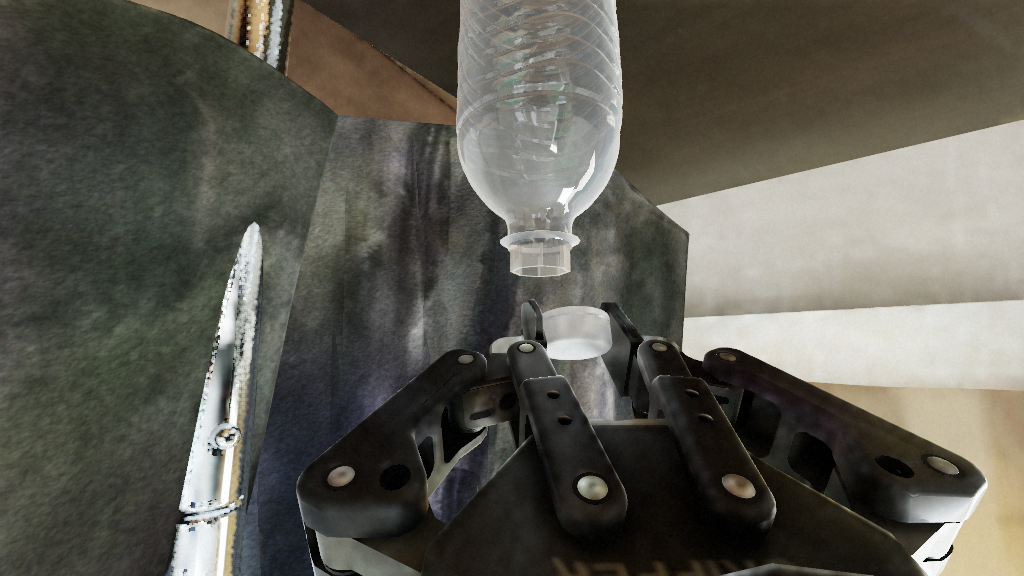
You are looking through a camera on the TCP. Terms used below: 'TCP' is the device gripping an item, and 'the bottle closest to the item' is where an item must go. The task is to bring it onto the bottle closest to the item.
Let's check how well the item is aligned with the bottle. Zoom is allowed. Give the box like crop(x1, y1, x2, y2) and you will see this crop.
crop(490, 200, 680, 390)
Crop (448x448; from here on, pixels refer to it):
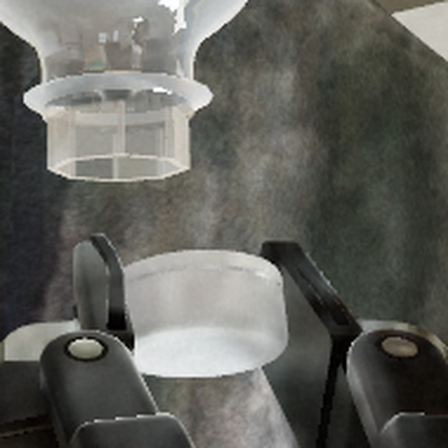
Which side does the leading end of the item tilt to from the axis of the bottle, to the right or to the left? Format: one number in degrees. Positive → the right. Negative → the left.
-2
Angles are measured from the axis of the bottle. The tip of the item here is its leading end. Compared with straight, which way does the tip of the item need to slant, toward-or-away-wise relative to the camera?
Toward the camera
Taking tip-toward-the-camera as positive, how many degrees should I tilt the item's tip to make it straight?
17 degrees
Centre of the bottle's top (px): (119, 169)
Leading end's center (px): (193, 284)
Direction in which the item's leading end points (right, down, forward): [-0.01, -0.89, 0.45]
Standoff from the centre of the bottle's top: 19 mm
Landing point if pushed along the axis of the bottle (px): (191, 174)
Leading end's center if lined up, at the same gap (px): (120, 282)
